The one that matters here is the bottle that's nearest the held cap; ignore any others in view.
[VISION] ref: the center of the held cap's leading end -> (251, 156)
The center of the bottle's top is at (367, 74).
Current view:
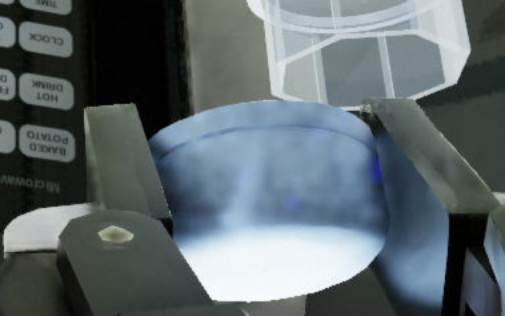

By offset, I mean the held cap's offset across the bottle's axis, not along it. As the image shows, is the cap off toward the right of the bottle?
No
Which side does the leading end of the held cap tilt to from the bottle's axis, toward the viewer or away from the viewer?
away
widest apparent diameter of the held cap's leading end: 242 px
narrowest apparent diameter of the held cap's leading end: 107 px
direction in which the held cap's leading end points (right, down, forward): [-0.02, -0.85, 0.53]
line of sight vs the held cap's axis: 63°
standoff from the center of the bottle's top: 10.8 mm
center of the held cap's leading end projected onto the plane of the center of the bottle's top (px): (244, 84)
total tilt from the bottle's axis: 7°
